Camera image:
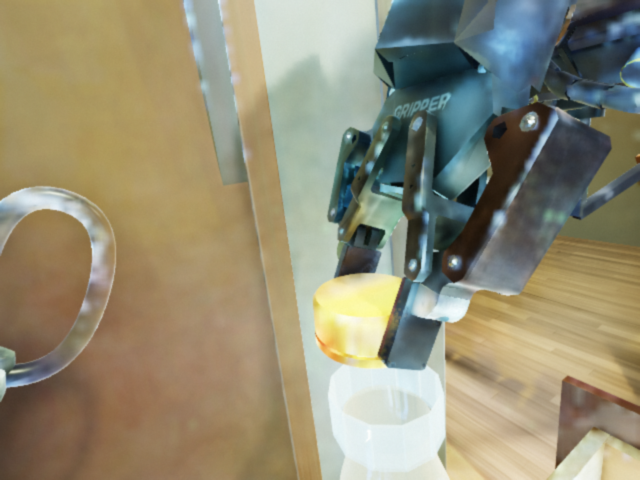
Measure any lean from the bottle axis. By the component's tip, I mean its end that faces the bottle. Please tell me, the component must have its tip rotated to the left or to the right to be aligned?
To the right.
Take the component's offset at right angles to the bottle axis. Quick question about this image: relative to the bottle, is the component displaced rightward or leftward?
It's displaced leftward.
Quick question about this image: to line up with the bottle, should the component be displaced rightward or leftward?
It should be displaced rightward.
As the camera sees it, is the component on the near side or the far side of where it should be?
the far side
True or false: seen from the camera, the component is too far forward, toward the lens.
False
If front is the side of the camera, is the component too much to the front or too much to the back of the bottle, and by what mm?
Too much to the back, 27.9 mm.
